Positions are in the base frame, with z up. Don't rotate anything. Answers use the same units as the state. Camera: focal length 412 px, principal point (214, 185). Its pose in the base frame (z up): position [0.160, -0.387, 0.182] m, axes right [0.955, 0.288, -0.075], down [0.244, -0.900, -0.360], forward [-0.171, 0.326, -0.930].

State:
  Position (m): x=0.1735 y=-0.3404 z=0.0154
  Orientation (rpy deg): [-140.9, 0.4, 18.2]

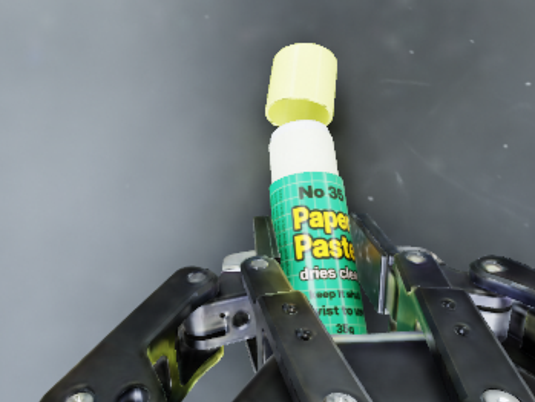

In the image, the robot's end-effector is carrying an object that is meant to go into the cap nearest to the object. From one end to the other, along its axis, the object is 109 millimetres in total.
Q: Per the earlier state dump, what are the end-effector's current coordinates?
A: x=0.1735 y=-0.3404 z=0.0154

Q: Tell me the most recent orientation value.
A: [-140.9, 0.4, 18.2]
